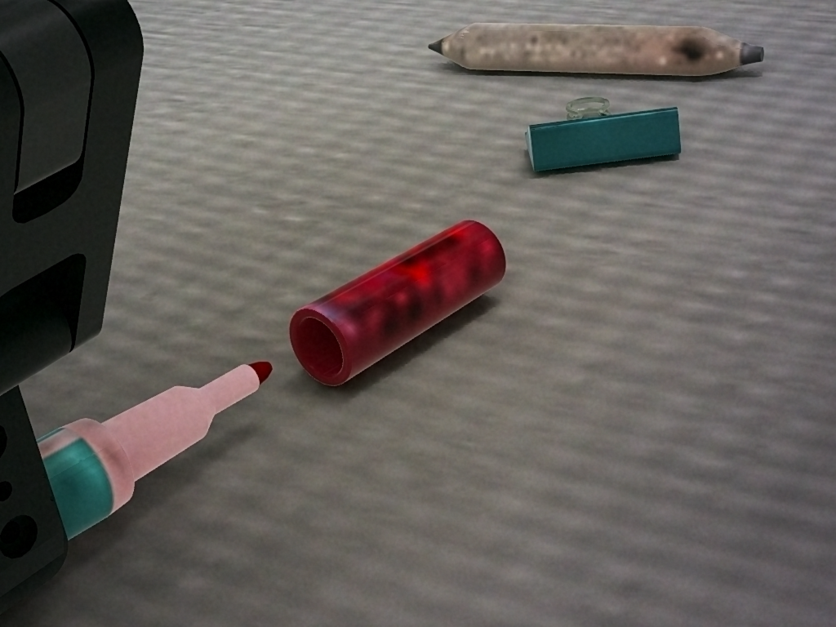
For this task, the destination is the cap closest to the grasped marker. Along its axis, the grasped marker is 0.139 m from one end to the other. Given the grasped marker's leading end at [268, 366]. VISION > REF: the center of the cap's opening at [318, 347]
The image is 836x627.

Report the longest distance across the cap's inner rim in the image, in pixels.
64
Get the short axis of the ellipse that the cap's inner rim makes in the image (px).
38
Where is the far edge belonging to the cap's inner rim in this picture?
[302, 357]
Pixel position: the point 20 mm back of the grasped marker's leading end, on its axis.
[183, 415]
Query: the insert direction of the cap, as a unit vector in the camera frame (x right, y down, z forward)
[0.66, -0.40, 0.64]
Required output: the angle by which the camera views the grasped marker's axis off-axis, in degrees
56
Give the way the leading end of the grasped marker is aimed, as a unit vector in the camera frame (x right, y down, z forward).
[0.67, -0.39, 0.63]
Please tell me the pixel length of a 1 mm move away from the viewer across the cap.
3.3
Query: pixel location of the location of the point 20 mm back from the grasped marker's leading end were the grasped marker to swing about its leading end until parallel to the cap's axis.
[183, 416]
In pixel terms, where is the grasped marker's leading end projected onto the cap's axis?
[271, 375]
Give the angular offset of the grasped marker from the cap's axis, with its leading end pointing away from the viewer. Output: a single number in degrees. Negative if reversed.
0
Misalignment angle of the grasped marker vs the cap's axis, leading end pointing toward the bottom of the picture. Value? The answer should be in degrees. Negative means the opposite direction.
0
